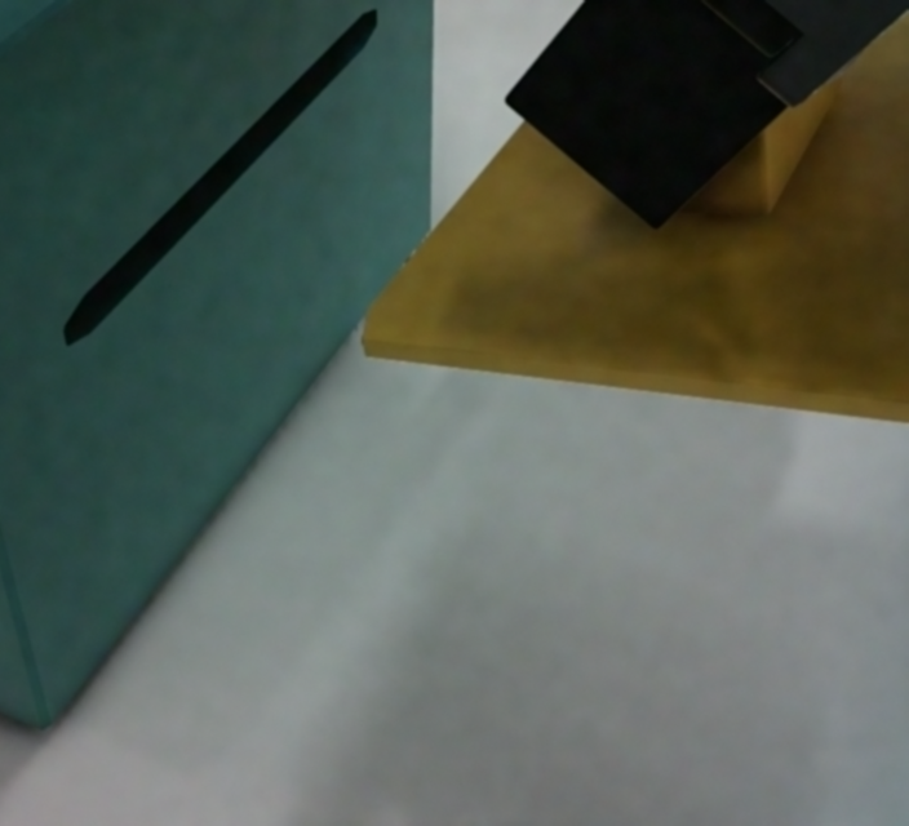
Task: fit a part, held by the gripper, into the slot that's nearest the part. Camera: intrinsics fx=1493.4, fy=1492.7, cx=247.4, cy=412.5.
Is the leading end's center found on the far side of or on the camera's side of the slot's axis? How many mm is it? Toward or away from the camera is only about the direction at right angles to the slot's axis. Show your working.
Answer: Leading end at (510, 154), slot at (241, 155)
Gap along the axis ≈ 31.3 mm
Pushed straight in, it lands at (243, 96)
Its miss has a component of 11.0 px towards the camera
Scale that way ≈ 4.01 px/mm
Offset = 11.0 / 4.01 = 2.7 mm
Final answer: Camera's side, 2.7 mm
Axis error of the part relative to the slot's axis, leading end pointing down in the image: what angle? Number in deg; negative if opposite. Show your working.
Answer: Leading end at (510, 154)
30 mm back along its center line: (814, 165)
If it were straight, that would be at (810, 219)
The difference has a component of 52.4 px up in the image
At about 11.04 px/mm, that's 52.4 / 11.04 = 4.7 mm
Its back end leans asin(4.7 / 30) = 9° that way, so its leading end points down in the image
Final answer: +9
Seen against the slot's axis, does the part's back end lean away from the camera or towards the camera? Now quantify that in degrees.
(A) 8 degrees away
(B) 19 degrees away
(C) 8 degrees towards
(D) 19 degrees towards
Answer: C
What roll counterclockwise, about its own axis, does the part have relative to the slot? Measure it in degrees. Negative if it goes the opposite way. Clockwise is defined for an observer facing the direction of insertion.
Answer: -1
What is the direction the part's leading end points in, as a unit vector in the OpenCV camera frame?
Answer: [-0.83, -0.13, 0.54]
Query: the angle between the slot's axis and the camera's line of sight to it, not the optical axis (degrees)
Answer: 64 degrees
